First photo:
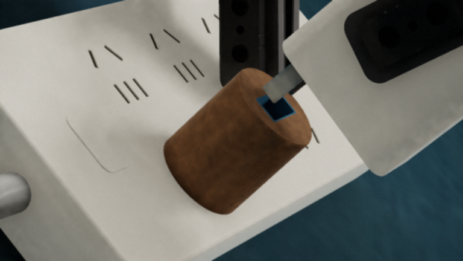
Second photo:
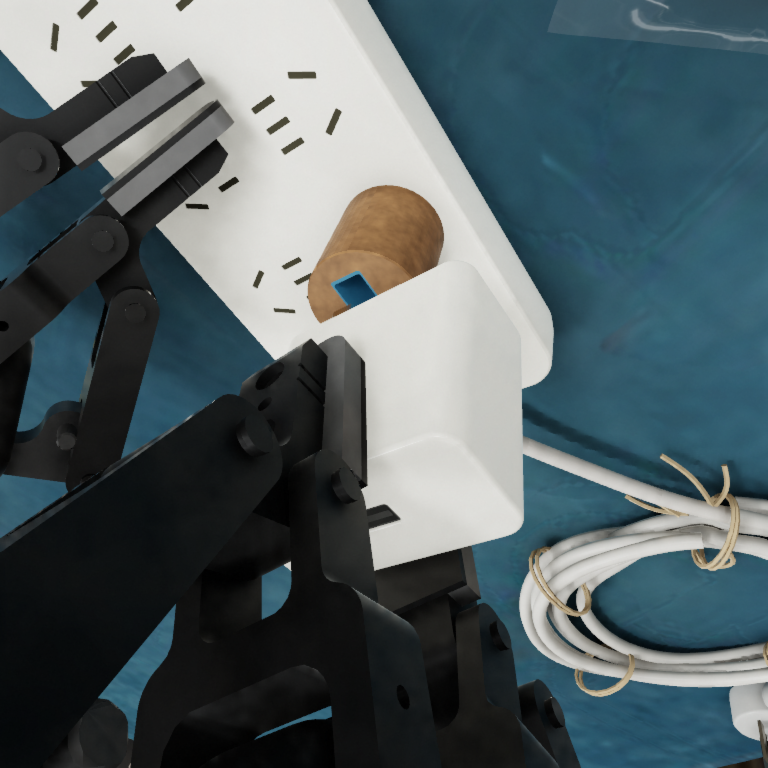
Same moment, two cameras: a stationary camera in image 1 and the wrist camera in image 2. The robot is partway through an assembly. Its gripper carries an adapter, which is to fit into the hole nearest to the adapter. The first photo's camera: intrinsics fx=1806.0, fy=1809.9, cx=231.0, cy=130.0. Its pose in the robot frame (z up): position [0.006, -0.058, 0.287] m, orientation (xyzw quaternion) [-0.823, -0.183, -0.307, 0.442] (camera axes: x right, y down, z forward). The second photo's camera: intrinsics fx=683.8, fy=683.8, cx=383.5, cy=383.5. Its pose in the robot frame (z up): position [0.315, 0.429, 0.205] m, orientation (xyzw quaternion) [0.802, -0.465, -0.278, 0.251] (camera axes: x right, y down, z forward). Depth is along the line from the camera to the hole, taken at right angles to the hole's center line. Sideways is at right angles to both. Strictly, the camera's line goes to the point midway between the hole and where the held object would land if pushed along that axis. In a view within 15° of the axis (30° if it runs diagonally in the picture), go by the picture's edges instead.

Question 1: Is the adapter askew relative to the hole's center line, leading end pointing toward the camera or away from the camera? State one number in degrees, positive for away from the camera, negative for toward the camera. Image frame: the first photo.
3
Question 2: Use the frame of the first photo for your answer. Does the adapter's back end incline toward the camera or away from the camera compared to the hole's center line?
Toward
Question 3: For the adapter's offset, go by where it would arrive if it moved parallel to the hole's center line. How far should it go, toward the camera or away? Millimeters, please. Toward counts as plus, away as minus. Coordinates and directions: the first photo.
-3 mm
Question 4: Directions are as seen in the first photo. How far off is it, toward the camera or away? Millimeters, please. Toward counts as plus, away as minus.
+3 mm
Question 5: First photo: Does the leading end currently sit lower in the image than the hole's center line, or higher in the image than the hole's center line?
Higher
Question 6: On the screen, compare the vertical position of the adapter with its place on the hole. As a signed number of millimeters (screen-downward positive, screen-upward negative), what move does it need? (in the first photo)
+3 mm
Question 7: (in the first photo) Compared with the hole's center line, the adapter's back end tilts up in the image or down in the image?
Down
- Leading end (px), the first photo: (276, 91)
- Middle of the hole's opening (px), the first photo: (276, 105)
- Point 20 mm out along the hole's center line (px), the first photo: (320, 65)
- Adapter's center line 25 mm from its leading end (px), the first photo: (334, 44)
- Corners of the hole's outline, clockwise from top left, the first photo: (257, 99), (277, 91), (294, 112), (274, 120)
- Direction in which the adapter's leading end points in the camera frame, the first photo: [-0.68, 0.56, 0.47]
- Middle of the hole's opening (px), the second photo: (364, 303)
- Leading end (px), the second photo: (358, 326)
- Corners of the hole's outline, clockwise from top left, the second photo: (333, 285), (359, 273), (394, 320), (368, 331)
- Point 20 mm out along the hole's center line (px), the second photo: (344, 351)
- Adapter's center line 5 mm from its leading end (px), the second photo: (355, 338)
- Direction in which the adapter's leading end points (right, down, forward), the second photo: [0.14, -0.68, 0.72]
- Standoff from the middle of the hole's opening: 5 mm
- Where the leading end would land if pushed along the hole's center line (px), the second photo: (362, 315)
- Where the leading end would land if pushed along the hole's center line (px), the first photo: (266, 100)
